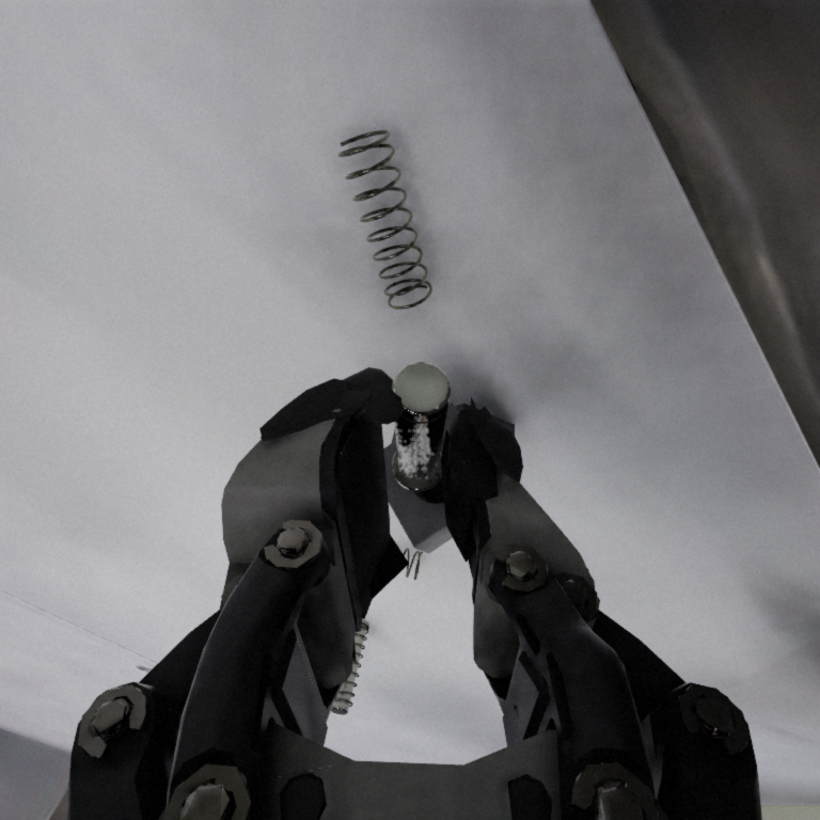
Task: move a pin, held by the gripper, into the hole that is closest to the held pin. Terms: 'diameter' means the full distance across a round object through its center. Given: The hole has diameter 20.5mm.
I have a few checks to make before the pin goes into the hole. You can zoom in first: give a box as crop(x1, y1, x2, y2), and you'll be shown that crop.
crop(280, 330, 550, 600)
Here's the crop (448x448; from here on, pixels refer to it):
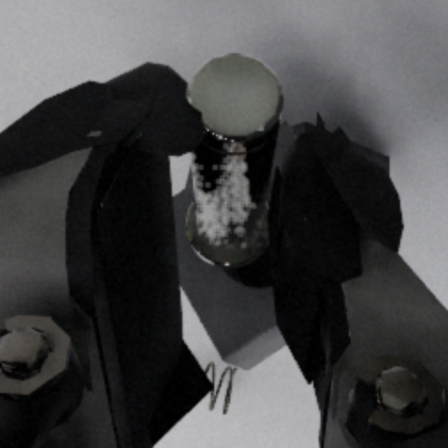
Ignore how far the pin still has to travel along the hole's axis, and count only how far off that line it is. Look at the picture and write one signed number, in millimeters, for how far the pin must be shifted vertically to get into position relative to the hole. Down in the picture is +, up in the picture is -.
-2.5 mm
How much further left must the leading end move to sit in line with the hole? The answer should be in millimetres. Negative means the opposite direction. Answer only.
-1.3
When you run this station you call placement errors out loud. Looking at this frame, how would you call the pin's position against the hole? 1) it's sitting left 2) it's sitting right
1
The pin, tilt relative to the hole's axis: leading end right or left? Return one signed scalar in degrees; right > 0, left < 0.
-16
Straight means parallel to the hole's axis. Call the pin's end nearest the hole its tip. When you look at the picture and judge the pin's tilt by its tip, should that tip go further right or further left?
The tip should go further right.
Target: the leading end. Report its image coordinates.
(229, 226)
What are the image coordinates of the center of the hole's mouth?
(260, 238)
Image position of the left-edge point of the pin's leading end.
(186, 226)
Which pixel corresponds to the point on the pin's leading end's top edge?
(228, 186)
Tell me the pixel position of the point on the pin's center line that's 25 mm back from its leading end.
(230, 183)
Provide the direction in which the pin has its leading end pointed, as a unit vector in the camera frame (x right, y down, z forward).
[0.00, 0.38, 0.93]
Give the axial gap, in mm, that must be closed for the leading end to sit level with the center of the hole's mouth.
19.7 mm
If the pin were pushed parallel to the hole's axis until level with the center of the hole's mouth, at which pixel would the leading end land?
(254, 250)
